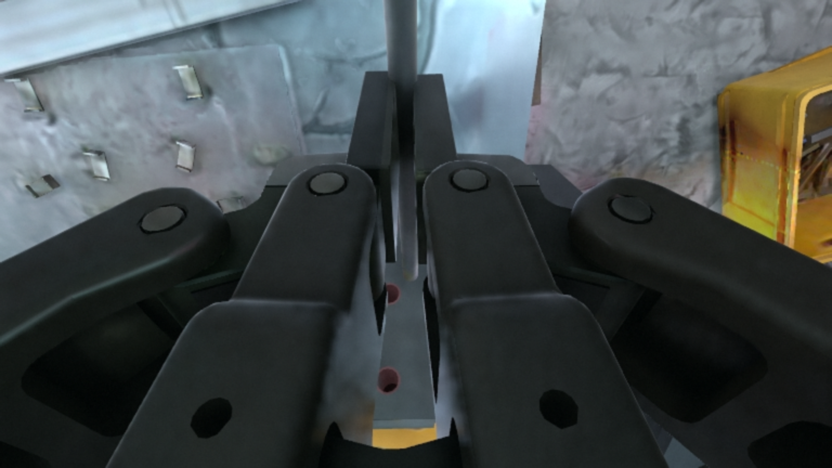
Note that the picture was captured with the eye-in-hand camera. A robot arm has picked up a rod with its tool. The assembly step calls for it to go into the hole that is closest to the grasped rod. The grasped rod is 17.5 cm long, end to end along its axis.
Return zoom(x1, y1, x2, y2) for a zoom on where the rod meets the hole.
zoom(370, 230, 480, 340)
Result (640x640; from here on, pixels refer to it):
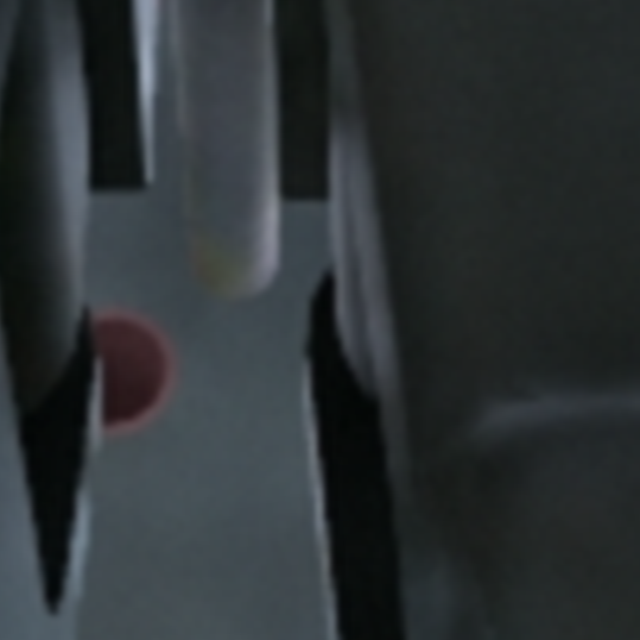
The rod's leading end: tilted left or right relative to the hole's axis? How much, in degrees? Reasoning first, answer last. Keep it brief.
Leading end at [234, 263]
20 mm back along its center line: [228, 115]
If it were straight, that would be at [227, 119]
The difference has a component of 2.0 px right
At about 16.11 px/mm, that's 2.0 / 16.11 = 0.1 mm
Its tail end leans asin(0.1 / 20) = 0° that way
Answer: 0°
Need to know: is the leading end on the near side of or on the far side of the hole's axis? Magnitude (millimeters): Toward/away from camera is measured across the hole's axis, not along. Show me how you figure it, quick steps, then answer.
Leading end at [234, 263], hole at [111, 370]
Gap along the axis ≈ 11.2 mm
Pushed straight in, it lands at [237, 331]
Its miss has a component of 24.5 px to the far side
Scale that way ≈ 12.36 px/mm
Offset = 24.5 / 12.36 = 2.0 mm
Answer: far side, 2.0 mm
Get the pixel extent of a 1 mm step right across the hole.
13.7
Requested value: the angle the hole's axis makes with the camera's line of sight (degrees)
24°
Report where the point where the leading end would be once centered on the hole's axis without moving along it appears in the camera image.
[99, 305]
